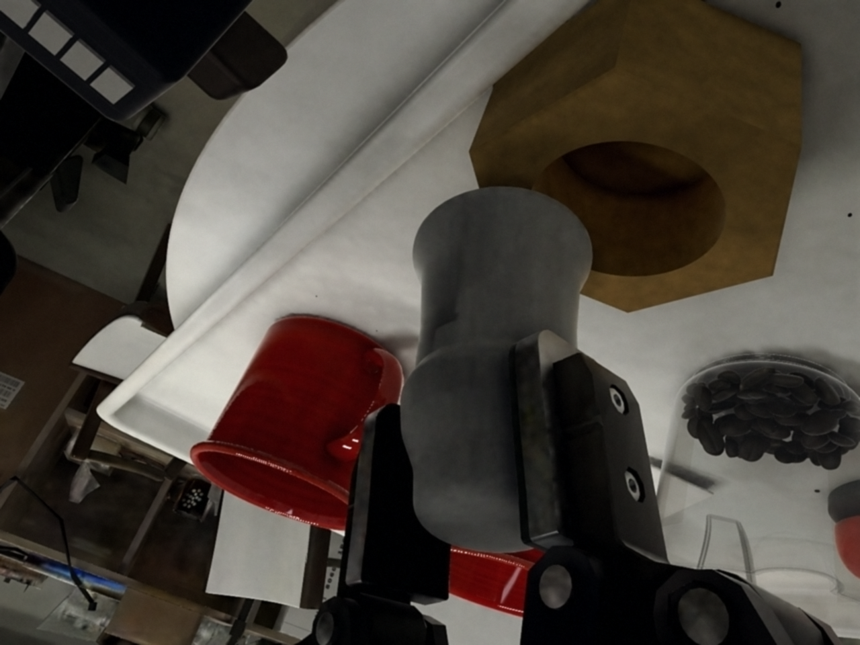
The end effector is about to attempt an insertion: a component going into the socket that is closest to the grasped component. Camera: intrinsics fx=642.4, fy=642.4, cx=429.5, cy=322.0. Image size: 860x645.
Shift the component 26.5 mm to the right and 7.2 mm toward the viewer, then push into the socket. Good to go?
No. Swing the component's rear end 11 deg to the left and 8 deg away from the viewer, pivoting on its leading end. Then make that move, and slide it straight in.

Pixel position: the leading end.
[501, 255]

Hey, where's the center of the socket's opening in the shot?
[622, 216]

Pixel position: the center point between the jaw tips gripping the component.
[482, 389]

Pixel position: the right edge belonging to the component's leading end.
[589, 263]

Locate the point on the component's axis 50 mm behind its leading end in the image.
[493, 428]

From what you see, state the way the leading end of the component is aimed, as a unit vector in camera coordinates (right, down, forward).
[0.10, -0.76, 0.64]

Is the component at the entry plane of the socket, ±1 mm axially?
no

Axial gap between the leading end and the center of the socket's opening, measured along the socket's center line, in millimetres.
14.7 mm

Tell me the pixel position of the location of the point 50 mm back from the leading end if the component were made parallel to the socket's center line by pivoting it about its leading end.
[445, 434]

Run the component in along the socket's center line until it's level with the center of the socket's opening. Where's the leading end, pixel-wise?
[514, 213]
